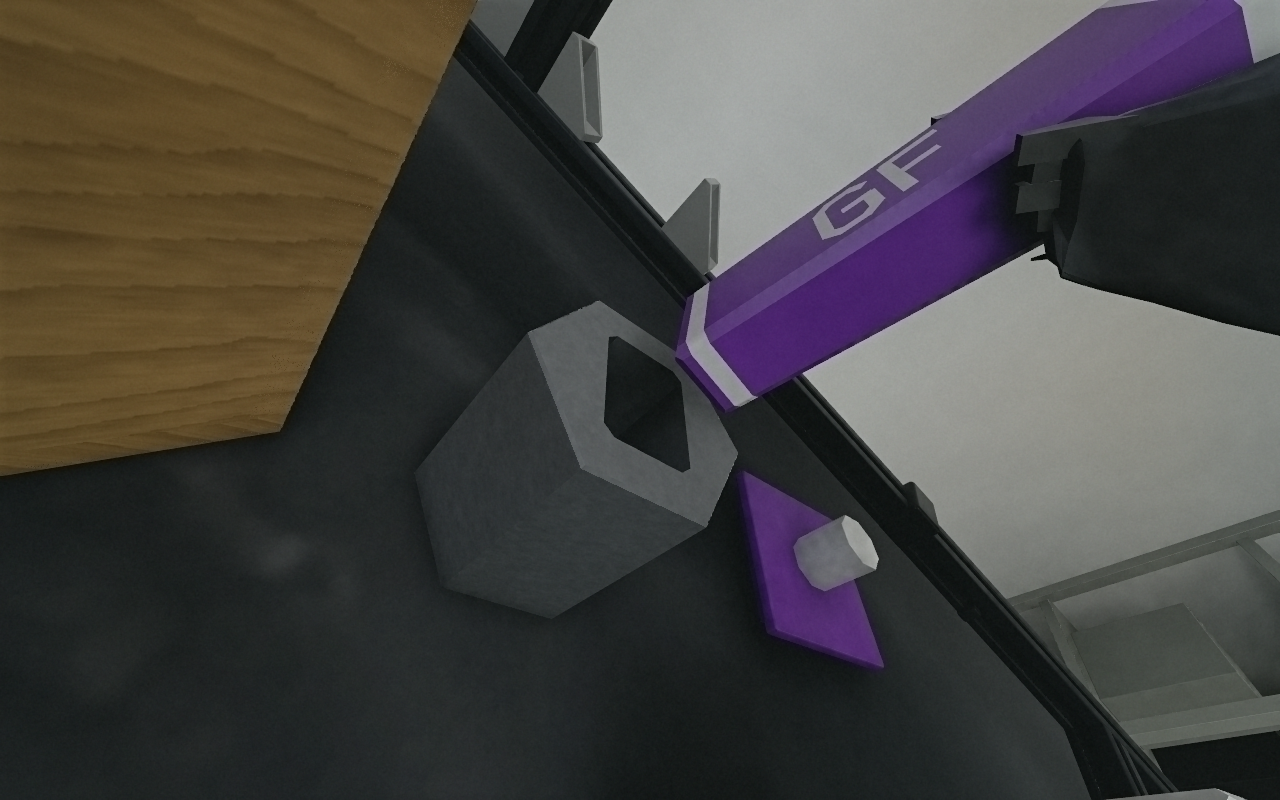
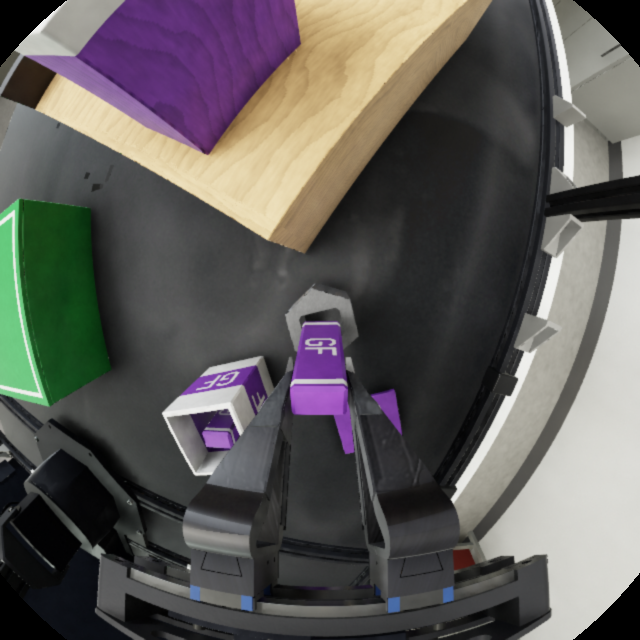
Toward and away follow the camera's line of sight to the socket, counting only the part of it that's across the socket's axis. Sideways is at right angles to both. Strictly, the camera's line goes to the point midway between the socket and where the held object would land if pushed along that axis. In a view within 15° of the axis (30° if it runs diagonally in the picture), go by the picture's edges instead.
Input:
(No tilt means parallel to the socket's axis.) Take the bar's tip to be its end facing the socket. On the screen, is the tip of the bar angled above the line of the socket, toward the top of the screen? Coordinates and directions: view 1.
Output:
Yes

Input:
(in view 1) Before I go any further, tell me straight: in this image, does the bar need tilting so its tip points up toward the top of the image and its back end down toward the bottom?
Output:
No

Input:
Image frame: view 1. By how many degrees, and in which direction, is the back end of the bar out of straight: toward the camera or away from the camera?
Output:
4°, away from the camera

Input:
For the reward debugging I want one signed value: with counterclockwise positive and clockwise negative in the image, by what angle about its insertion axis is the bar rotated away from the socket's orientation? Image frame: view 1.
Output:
-13°
